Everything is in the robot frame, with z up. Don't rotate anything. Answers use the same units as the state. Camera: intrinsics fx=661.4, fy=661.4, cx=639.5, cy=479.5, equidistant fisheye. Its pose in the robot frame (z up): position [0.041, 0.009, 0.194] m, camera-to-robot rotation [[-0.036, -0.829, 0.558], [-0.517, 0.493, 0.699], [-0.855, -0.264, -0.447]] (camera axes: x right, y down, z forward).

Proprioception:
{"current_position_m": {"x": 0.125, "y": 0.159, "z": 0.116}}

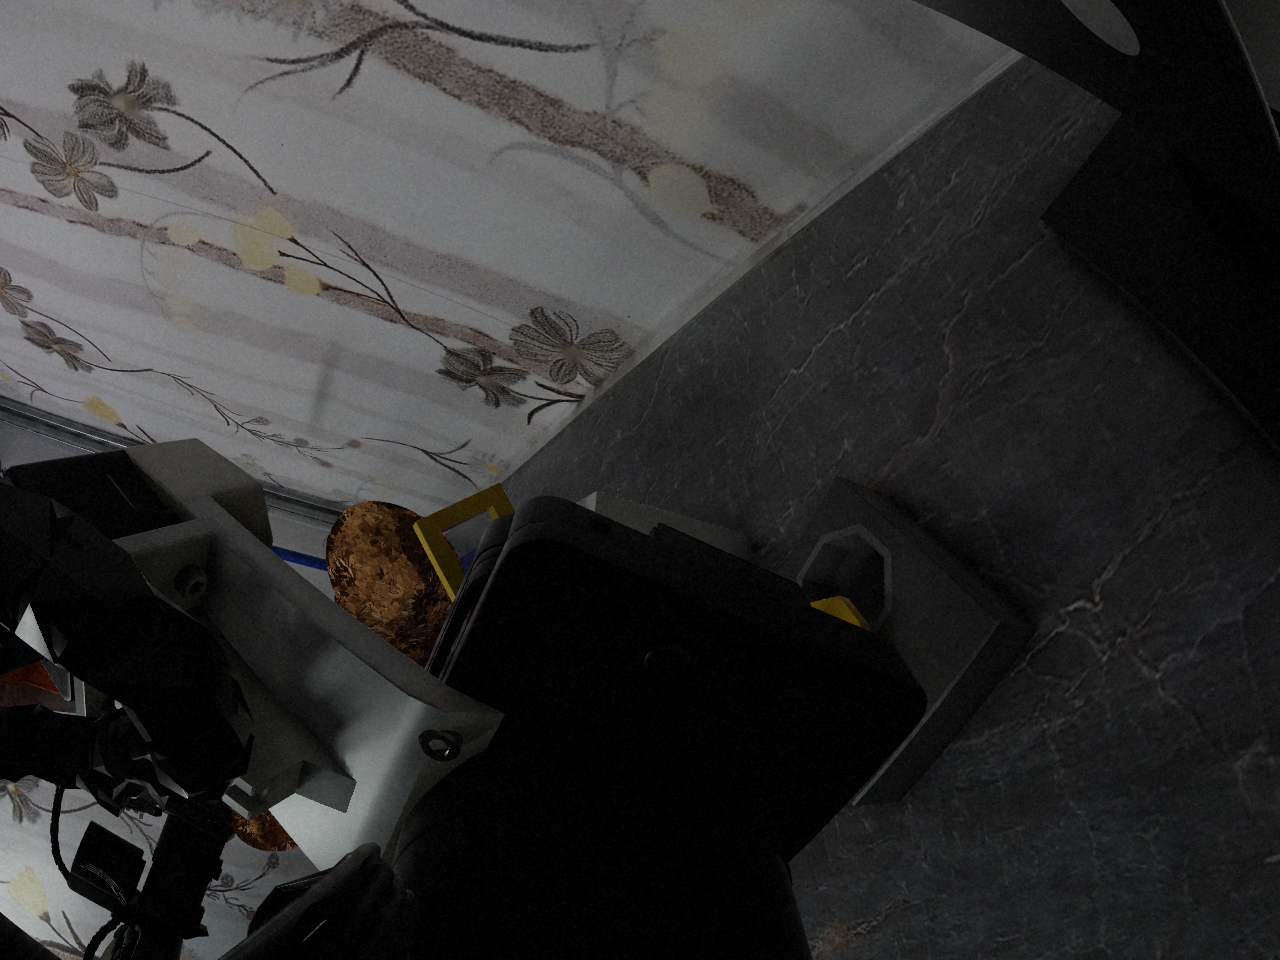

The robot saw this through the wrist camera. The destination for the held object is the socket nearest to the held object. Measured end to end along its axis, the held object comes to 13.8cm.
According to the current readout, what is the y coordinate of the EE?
0.159
